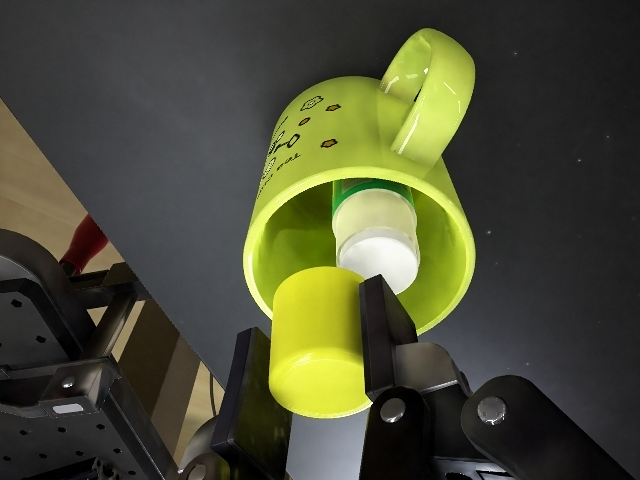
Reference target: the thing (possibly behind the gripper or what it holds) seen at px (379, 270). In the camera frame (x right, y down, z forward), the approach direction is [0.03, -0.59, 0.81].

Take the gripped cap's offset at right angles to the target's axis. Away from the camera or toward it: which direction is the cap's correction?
Toward the camera.
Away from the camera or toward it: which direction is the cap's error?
Away from the camera.
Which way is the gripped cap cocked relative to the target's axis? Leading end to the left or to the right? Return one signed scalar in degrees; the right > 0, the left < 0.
-2
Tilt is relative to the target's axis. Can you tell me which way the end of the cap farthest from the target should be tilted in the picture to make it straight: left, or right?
Left
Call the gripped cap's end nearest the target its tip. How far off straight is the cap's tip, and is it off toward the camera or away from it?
5°, toward the camera
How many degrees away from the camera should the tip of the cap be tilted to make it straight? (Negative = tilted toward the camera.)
5°
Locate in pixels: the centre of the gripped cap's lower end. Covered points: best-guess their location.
[325, 303]
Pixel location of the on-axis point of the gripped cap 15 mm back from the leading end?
[326, 343]
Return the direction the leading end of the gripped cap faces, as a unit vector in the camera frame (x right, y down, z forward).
[-0.02, -0.66, 0.75]
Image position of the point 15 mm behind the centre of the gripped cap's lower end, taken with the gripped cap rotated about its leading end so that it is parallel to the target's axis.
[324, 340]
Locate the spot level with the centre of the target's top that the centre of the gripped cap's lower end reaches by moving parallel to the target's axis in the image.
[325, 275]
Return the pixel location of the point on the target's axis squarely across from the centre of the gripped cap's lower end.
[381, 297]
